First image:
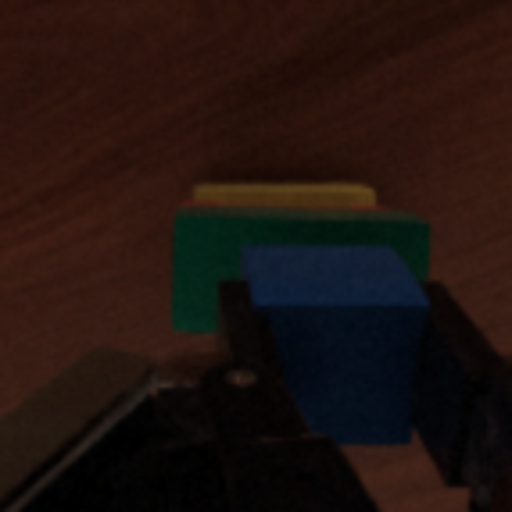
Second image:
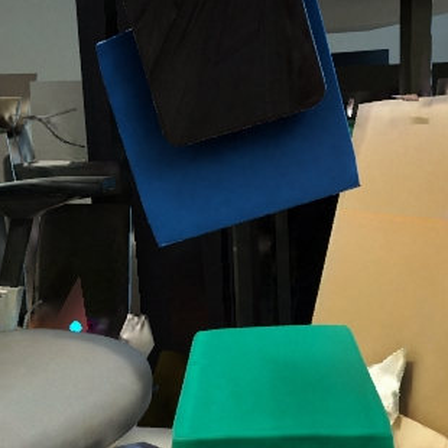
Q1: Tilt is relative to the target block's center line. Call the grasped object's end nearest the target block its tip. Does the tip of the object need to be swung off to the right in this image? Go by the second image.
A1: No.
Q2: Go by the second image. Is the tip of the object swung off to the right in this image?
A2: Yes.
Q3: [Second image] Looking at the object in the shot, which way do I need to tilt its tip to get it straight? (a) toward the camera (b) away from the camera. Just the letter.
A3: a
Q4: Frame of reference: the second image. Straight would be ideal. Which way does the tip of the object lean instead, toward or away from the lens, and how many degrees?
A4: Away from the lens, 5°
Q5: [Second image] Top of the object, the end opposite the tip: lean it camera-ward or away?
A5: Away
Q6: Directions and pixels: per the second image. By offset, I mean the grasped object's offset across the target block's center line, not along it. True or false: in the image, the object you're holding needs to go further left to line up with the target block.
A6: False
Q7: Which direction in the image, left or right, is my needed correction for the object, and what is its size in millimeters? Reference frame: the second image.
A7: Right, 2.1 mm
